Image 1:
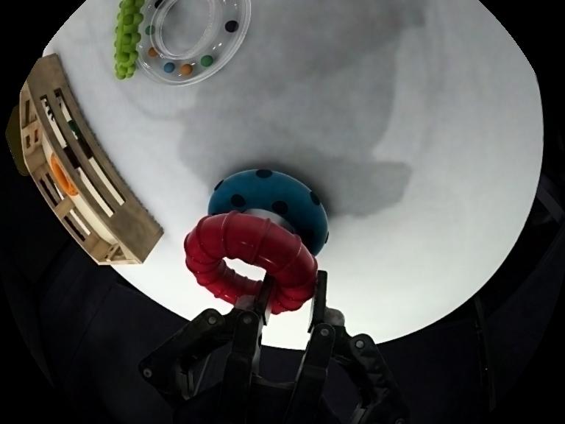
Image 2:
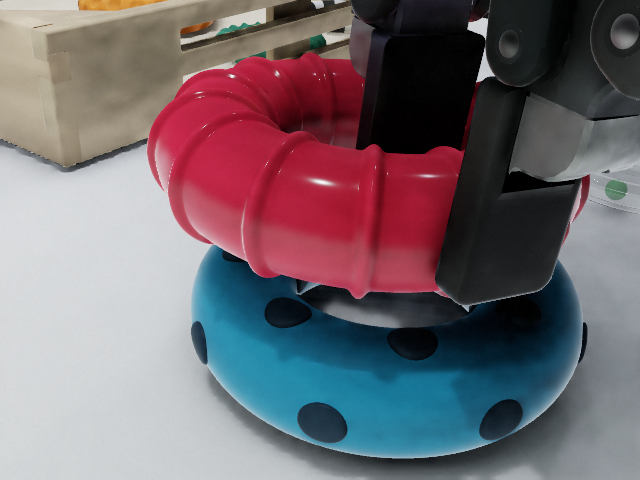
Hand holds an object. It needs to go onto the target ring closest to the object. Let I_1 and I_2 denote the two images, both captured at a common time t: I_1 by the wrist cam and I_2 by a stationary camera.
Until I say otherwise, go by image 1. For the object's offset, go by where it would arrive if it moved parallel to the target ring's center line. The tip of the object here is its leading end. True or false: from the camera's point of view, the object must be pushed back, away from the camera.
False
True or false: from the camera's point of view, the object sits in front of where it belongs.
False
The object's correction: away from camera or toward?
Toward the camera.
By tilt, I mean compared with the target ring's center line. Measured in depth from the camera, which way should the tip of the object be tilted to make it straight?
Toward the camera
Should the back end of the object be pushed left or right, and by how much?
Right, 2°
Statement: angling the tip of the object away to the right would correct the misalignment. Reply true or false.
false
